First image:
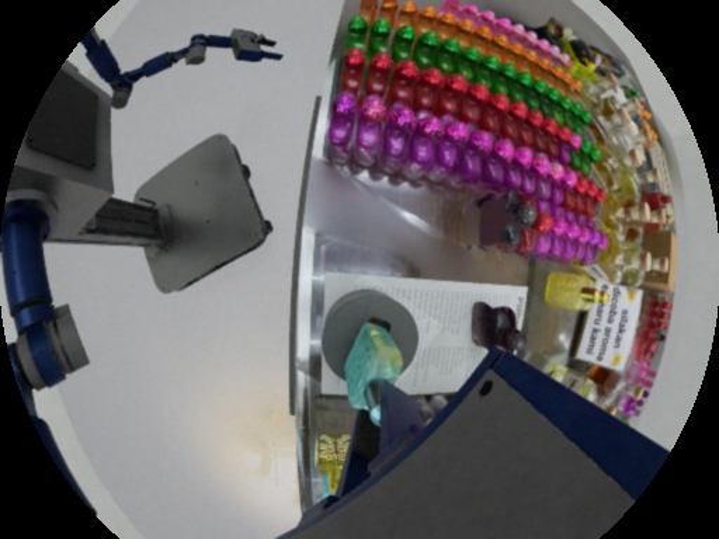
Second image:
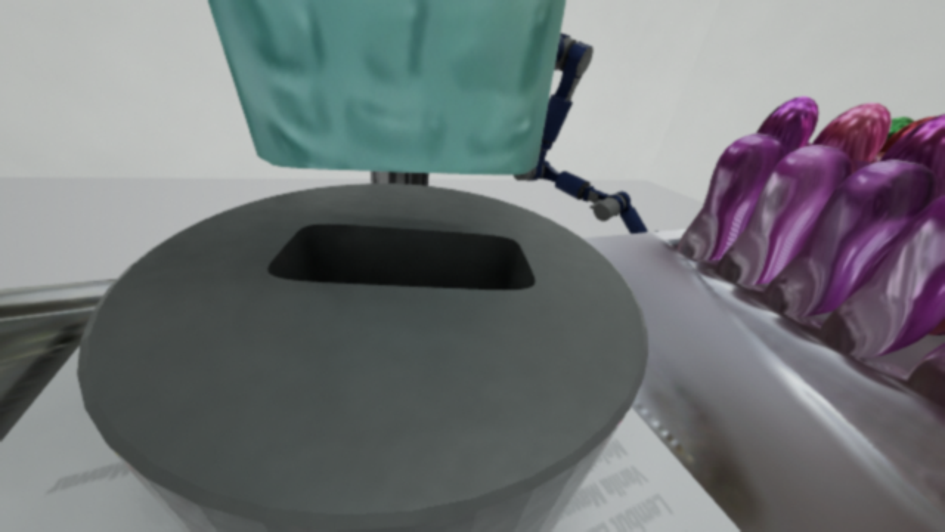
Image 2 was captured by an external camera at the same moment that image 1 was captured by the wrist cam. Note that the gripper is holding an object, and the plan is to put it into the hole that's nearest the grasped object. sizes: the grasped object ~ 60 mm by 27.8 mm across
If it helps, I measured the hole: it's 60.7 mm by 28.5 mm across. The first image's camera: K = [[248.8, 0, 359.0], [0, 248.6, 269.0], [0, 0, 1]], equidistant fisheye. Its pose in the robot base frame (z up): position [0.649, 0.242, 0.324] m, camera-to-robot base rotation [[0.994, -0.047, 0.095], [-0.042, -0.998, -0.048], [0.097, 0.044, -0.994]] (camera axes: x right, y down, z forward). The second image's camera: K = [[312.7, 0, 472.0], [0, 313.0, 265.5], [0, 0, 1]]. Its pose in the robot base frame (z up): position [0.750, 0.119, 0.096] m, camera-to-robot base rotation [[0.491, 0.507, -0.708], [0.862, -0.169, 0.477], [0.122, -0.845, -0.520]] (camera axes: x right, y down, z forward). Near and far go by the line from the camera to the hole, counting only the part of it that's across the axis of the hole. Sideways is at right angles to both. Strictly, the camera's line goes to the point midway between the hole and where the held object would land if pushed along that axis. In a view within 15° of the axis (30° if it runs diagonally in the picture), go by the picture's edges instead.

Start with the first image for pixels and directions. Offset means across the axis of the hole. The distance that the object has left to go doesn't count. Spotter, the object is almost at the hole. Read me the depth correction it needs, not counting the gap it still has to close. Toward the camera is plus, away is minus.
-4.8 mm
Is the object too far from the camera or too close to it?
Too close to the camera, by 4.8 mm.
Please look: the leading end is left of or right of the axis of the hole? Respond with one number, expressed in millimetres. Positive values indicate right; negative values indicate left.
-8.7
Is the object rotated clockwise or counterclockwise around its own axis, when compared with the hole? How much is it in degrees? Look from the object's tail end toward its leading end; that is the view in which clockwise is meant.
1° clockwise
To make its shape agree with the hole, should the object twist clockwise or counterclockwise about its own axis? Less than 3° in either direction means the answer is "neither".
neither
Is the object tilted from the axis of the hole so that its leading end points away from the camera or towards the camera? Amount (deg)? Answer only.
4° towards
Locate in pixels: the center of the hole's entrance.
(371, 343)
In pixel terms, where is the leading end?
(365, 349)
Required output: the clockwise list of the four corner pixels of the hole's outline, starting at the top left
(370, 315), (393, 323), (372, 369), (350, 362)
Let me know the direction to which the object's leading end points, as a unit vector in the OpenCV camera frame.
[-0.11, -0.12, 0.99]
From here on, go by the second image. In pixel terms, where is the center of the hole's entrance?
(412, 253)
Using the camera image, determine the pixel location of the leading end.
(408, 156)
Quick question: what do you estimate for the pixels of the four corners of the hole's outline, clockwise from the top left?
(306, 221), (516, 236), (541, 292), (255, 279)
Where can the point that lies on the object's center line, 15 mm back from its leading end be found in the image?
(404, 85)
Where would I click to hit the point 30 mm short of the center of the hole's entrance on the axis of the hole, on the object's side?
(415, 126)
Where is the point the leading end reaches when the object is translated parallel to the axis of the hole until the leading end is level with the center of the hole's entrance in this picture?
(406, 235)
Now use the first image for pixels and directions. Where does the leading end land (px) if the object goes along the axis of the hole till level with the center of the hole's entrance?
(362, 342)
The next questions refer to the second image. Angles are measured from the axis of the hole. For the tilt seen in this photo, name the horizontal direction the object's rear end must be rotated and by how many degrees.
Right, 4°
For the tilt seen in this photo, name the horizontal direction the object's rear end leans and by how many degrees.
Left, 4°
